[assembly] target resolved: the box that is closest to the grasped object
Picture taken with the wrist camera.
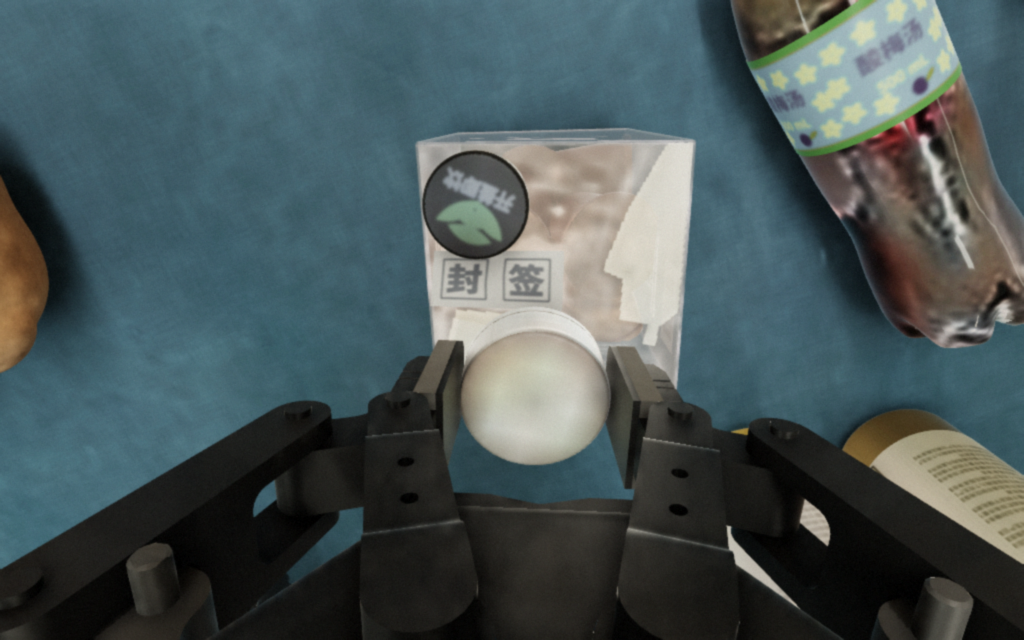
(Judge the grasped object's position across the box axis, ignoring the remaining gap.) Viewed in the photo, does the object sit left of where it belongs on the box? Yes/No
Yes

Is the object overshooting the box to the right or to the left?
left

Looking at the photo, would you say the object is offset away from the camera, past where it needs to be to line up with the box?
Yes
